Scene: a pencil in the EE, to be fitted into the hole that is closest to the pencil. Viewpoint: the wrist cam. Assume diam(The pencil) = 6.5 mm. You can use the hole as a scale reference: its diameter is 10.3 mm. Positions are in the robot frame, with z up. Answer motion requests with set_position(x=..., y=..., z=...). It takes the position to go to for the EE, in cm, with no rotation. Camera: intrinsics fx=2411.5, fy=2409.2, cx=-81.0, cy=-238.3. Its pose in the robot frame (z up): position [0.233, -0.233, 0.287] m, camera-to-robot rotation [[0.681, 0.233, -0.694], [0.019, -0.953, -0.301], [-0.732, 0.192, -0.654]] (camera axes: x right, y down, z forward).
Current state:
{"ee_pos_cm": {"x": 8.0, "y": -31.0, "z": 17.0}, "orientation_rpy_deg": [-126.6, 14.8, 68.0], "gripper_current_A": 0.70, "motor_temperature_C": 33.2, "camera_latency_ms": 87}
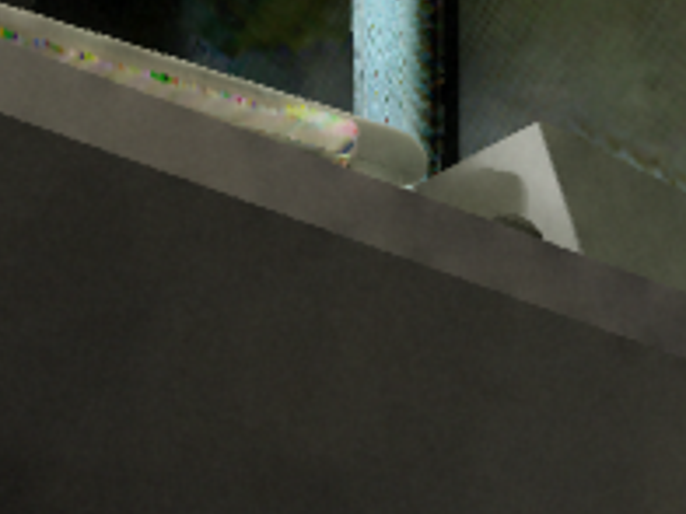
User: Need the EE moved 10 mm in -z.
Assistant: set_position(x=8.0, y=-31.0, z=16.0)
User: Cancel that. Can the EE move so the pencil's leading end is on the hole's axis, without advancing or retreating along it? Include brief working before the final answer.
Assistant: Now at {"x": 8.0, "y": -31.0, "z": 17.0}
Move by {"x": 0.2, "y": -0.4, "z": 0.3}
x: 8.0 + 0.2 = 8.2
y: -31.0 - 0.4 = -31.4
z: 17.0 + 0.3 = 17.3
Final answer: set_position(x=8.2, y=-31.4, z=17.3)
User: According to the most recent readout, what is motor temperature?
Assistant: 33.2 C
